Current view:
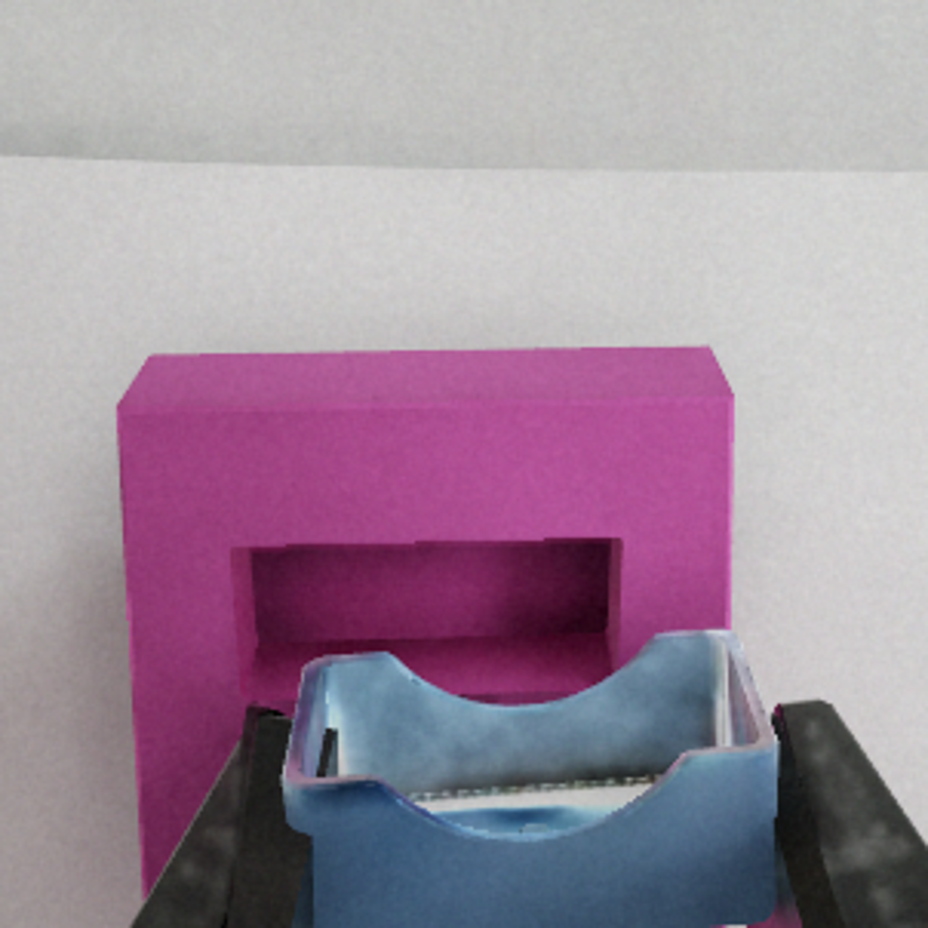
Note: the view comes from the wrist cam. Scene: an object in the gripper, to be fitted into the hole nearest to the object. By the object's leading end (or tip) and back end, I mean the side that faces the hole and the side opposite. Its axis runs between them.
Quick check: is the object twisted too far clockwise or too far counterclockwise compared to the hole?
counterclockwise

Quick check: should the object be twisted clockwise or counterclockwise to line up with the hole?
clockwise

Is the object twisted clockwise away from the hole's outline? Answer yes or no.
No

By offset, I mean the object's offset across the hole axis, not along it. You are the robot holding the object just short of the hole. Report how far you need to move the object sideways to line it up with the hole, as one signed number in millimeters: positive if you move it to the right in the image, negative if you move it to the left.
-6 mm

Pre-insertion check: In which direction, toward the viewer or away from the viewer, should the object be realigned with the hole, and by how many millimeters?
Away from the viewer, 1 mm

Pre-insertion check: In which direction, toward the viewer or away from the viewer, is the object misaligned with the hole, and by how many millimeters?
Toward the viewer, 1 mm

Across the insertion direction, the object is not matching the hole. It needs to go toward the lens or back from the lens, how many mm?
Back from the lens, 1 mm.
